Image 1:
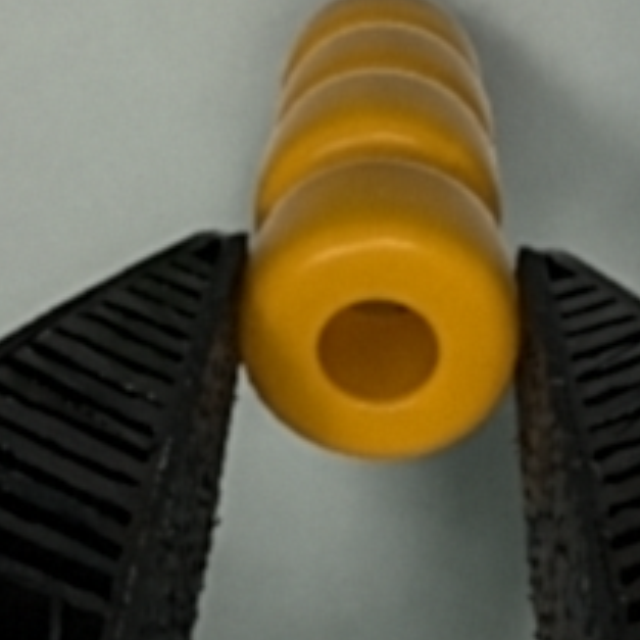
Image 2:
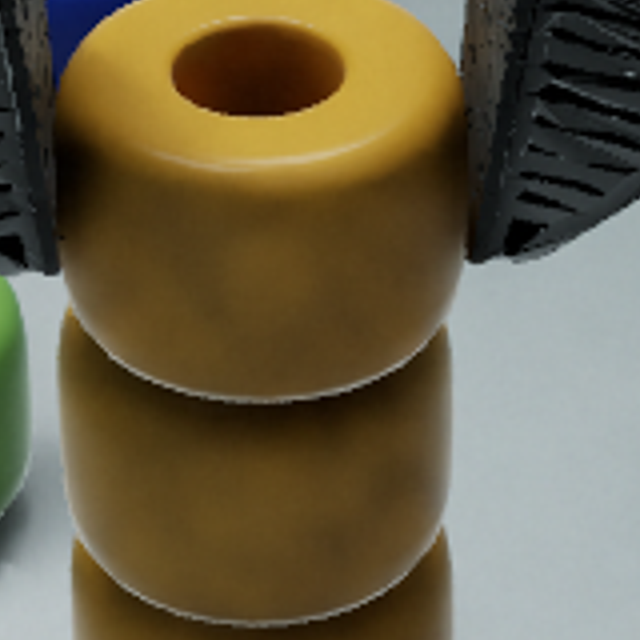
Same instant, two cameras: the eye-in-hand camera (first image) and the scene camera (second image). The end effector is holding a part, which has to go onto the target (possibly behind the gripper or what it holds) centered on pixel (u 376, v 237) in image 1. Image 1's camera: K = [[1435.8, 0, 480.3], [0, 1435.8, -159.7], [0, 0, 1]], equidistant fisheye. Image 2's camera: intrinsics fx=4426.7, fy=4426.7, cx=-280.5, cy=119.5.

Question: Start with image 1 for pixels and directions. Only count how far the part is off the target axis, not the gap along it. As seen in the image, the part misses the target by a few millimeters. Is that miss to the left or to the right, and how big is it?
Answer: To the right, 0.7 mm
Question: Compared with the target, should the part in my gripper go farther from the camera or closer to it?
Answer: It should go closer to the camera.
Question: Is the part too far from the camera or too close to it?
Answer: Too far from the camera, by 2.5 mm.
